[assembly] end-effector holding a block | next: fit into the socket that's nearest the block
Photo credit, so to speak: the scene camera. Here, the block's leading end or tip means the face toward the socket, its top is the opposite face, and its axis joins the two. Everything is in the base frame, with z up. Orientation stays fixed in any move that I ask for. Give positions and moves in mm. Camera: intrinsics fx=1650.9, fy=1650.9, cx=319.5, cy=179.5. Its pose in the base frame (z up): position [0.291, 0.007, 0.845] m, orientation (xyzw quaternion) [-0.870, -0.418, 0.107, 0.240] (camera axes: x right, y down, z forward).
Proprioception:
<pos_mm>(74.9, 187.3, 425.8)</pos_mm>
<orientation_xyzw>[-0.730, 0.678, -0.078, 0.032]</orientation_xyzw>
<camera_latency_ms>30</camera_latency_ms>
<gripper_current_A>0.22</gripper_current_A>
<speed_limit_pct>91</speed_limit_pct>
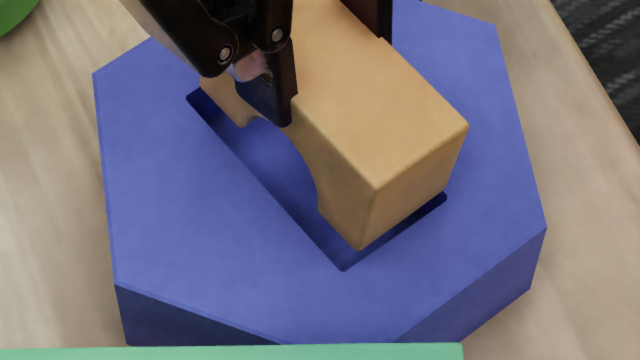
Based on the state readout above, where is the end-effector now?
(74.9, 187.3, 425.8)
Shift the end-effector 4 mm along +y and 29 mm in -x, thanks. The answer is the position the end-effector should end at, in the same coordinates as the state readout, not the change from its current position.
(45.9, 191.3, 425.8)
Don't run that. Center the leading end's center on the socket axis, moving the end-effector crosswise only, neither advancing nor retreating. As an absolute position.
(73.4, 185.8, 425.8)
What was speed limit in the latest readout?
91%
